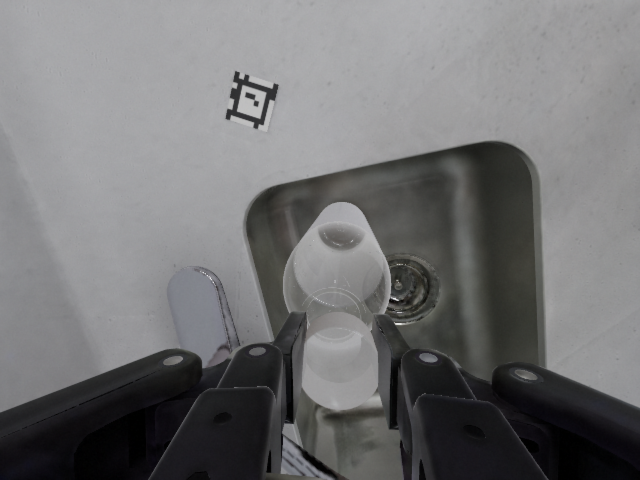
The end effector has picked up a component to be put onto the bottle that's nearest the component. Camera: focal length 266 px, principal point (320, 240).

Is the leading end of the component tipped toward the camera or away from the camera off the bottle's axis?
away

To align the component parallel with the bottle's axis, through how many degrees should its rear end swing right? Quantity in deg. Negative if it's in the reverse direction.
-0.8
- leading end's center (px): (338, 347)
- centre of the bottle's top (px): (332, 320)
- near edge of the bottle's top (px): (334, 288)
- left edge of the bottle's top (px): (299, 317)
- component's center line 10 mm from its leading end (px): (338, 358)
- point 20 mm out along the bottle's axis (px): (330, 345)

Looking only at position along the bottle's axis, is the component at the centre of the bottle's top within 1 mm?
no
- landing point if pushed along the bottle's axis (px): (339, 321)
